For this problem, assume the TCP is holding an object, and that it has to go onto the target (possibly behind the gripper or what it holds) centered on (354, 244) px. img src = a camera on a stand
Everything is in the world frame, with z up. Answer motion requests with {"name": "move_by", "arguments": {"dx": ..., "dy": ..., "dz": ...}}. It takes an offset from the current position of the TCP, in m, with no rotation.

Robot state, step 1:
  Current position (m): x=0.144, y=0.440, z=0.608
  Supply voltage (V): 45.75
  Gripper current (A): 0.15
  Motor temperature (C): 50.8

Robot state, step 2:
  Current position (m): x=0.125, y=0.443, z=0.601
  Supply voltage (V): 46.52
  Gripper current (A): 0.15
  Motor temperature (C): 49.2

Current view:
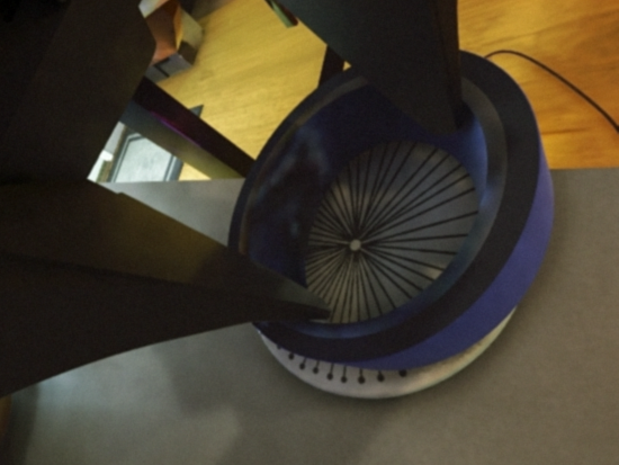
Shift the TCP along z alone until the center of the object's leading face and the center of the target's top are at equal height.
{"name": "move_by", "arguments": {"dx": 0.000, "dy": 0.000, "dz": -0.004}}

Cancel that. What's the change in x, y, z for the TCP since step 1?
x=-0.019, y=0.003, z=-0.007
